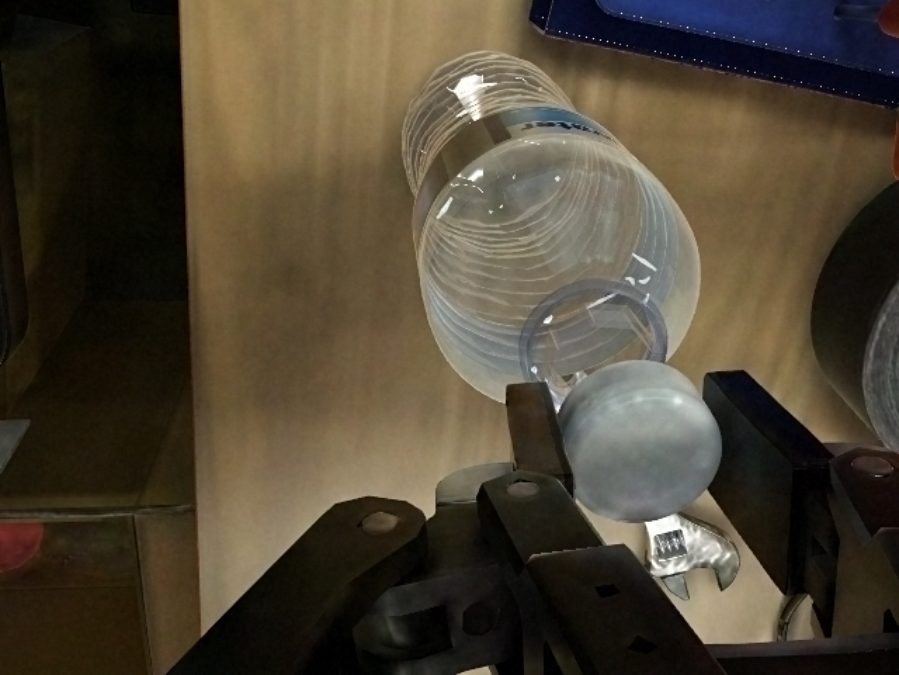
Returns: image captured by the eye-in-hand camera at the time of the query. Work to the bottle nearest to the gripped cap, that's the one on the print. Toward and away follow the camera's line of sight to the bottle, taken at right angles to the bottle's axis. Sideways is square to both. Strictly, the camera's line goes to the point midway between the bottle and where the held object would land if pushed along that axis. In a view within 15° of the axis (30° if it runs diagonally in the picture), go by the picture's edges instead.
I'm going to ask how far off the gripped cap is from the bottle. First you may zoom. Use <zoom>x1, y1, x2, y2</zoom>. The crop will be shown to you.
<zoom>530, 300, 780, 550</zoom>
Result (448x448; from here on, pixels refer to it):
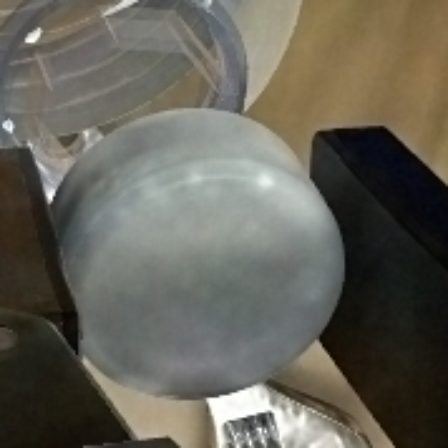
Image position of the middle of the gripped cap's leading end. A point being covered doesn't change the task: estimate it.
(178, 228)
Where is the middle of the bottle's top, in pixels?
(135, 127)
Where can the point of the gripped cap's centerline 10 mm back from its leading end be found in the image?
(202, 289)
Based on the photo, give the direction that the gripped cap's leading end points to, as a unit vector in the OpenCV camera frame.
[-0.05, -0.48, 0.88]
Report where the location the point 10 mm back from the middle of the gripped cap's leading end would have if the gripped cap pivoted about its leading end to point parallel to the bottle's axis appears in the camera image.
(204, 285)
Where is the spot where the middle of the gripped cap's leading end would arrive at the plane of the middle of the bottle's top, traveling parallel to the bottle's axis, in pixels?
(141, 148)
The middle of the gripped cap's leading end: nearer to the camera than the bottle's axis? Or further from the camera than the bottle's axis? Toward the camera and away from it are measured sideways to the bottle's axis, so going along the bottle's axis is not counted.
further
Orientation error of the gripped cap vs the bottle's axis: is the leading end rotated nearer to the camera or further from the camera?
nearer
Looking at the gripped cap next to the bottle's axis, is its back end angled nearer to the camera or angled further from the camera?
further
